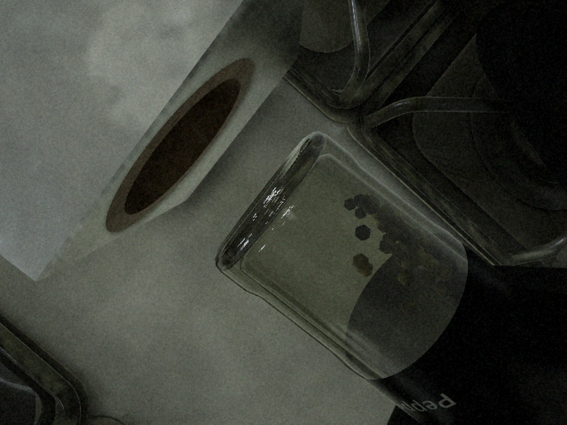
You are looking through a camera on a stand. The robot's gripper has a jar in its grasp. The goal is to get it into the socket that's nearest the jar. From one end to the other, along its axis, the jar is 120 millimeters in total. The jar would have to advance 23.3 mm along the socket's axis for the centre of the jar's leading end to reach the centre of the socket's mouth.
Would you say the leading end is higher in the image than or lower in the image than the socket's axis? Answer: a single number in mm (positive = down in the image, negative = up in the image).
-3.1
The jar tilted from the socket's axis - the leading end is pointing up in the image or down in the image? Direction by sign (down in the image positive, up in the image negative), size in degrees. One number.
1.1
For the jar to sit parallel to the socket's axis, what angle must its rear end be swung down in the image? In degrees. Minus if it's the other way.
1.1
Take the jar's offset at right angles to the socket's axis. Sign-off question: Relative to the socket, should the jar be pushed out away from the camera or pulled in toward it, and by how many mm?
Out away from the camera, 7.9 mm
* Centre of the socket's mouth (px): [187, 148]
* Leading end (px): [261, 192]
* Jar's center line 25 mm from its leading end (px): [338, 252]
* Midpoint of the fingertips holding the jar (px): [447, 357]
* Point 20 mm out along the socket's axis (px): [244, 193]
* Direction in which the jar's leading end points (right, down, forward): [-0.79, -0.61, -0.02]
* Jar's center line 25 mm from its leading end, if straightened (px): [337, 253]
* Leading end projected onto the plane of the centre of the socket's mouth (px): [189, 134]
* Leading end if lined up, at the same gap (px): [253, 201]
